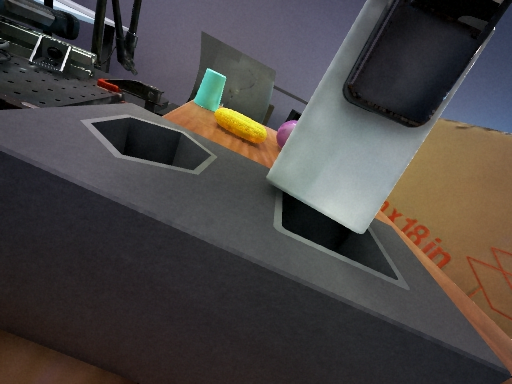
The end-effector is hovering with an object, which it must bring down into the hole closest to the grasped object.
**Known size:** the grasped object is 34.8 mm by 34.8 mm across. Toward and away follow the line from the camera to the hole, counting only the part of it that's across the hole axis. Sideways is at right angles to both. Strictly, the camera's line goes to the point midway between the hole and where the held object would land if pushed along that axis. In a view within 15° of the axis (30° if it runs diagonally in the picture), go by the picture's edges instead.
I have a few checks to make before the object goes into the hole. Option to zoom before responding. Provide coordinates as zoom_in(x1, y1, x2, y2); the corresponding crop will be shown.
zoom_in(180, 90, 420, 330)
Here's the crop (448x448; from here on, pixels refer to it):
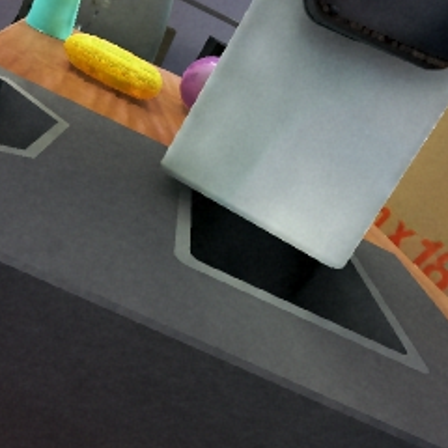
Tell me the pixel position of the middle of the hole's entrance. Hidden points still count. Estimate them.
(280, 244)
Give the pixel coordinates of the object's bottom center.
(255, 193)
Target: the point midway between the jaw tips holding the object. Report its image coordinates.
(333, 39)
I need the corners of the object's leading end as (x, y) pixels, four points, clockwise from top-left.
(155, 169), (201, 141), (331, 212), (340, 275)
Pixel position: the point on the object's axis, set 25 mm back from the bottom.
(324, 80)
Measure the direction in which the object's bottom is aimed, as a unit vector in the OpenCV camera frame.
[-0.40, 0.83, 0.39]
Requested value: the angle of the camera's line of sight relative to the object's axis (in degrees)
74 deg
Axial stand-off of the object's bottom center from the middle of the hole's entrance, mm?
2 mm
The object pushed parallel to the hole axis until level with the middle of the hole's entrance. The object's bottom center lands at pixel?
(249, 203)
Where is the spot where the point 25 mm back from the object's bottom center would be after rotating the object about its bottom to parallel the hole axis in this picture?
(327, 81)
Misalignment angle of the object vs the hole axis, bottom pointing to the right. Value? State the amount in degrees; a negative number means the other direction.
1
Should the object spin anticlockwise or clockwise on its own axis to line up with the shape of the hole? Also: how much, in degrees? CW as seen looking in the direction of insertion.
Anticlockwise, 16 deg
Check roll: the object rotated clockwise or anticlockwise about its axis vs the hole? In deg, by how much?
Clockwise, 16 deg
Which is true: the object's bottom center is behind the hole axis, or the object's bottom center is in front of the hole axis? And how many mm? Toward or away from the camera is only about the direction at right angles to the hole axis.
Behind, 11 mm
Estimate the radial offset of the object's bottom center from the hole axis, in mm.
14 mm
